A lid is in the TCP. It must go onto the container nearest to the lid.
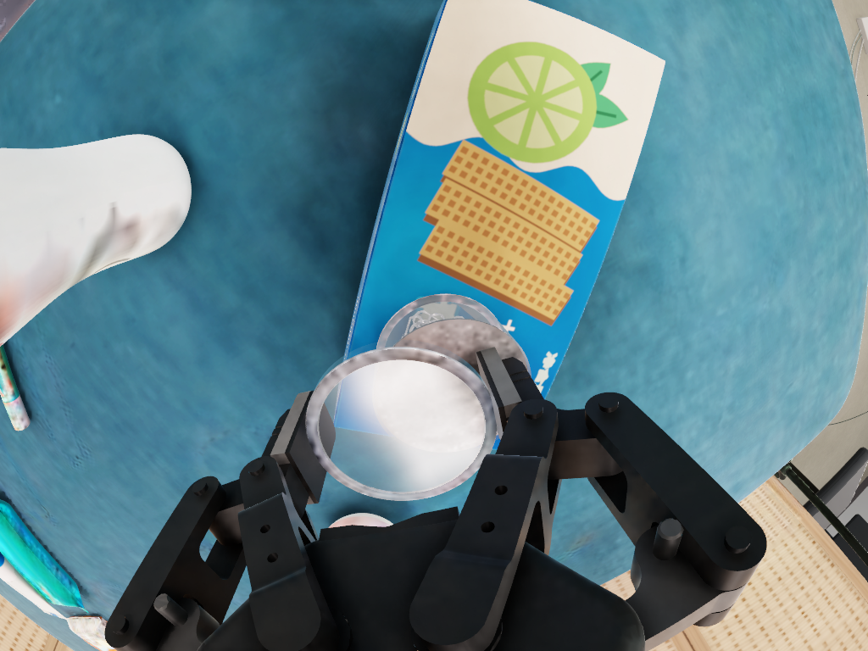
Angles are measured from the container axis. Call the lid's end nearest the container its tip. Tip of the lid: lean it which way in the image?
Left
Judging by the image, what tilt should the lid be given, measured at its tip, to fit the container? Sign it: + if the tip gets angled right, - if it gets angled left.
-3°
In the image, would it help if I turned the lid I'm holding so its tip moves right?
No
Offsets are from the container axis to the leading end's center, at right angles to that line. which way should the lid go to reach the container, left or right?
right
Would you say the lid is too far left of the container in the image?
Yes
